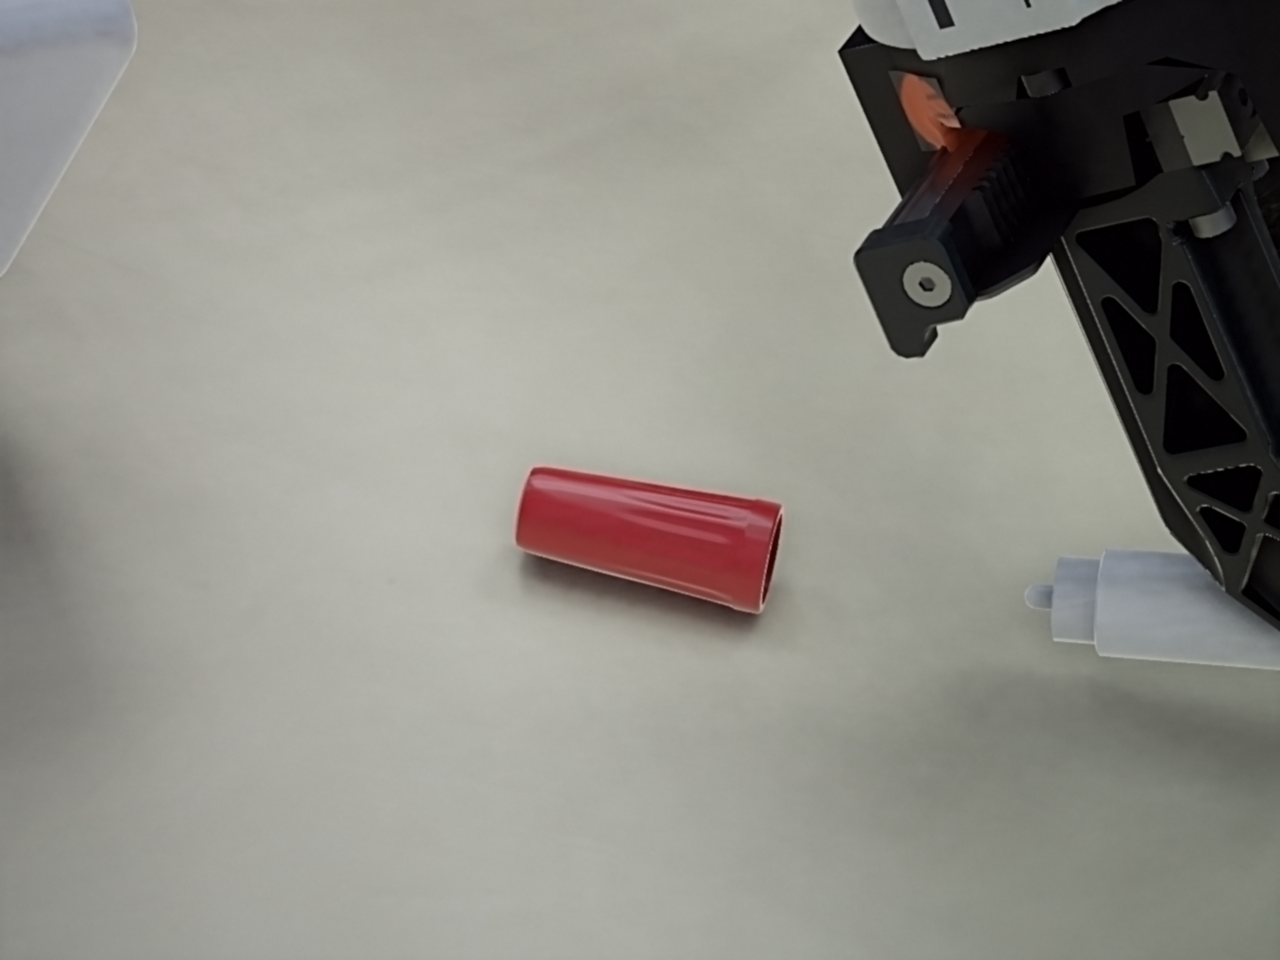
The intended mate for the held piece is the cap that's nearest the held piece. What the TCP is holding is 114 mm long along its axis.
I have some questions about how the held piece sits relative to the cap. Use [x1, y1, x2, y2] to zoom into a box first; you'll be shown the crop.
[580, 200, 1280, 900]
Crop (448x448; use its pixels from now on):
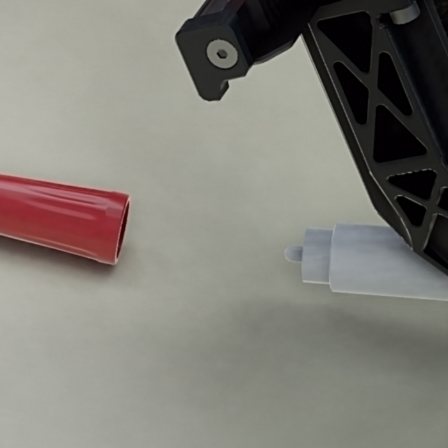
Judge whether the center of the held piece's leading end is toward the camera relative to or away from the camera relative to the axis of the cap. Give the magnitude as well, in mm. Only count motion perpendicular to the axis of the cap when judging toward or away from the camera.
Hard to tell from this view: somewhere between 6.0 mm toward and 5.0 mm away. I'd look again from closer, or from another side.
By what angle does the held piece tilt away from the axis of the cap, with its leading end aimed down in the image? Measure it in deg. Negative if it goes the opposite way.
7
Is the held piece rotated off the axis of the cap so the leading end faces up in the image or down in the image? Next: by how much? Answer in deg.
down, 7°
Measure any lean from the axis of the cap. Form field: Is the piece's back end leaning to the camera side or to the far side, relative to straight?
The back end leans 6° to the camera side.
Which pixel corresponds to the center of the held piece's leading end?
[284, 253]
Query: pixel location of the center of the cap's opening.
[122, 229]
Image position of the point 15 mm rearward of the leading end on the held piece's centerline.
[355, 258]
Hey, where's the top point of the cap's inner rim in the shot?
[129, 200]
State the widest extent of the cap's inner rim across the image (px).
60 px
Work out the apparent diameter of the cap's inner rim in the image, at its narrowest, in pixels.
5 px
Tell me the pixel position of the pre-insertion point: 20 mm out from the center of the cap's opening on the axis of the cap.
[214, 249]
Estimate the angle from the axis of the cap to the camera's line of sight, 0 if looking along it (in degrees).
85°
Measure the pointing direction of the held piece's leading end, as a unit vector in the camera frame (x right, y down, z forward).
[-0.97, -0.07, 0.22]
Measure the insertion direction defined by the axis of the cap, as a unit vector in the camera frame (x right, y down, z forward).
[-0.97, -0.20, 0.11]
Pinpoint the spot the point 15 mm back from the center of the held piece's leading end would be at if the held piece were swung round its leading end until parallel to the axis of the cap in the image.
[354, 267]
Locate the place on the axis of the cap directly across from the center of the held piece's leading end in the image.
[282, 263]
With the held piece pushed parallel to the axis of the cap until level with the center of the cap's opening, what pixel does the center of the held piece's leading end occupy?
[124, 219]
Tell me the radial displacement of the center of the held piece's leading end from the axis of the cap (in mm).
3.3 mm
